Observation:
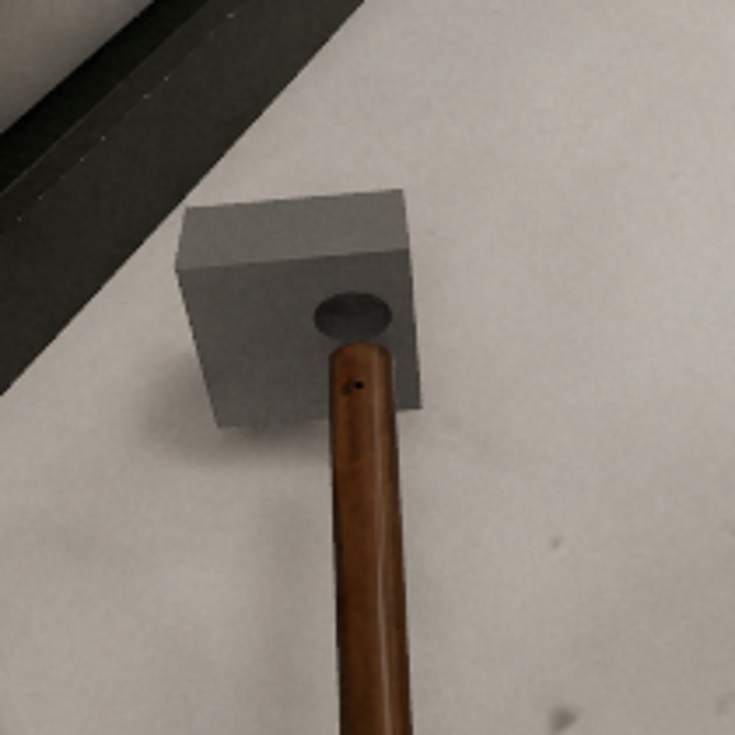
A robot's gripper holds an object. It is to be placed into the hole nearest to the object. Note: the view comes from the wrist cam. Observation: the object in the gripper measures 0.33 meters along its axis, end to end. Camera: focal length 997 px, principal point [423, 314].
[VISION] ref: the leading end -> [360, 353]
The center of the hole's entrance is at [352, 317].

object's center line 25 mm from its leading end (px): [363, 433]
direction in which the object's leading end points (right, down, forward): [-0.07, -0.73, 0.68]
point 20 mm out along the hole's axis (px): [354, 366]
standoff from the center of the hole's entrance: 22.4 mm
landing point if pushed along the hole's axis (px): [358, 297]
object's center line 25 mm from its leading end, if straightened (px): [363, 424]
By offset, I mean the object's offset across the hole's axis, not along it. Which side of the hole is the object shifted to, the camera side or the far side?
The camera side, 6.8 mm.
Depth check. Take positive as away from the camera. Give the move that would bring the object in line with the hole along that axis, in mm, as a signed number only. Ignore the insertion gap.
+6.8
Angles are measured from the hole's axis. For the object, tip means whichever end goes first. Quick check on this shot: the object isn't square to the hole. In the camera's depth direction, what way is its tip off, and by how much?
Toward the camera, 7°
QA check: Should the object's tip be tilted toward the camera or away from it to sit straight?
The tip should be tilted 7° away from the camera.
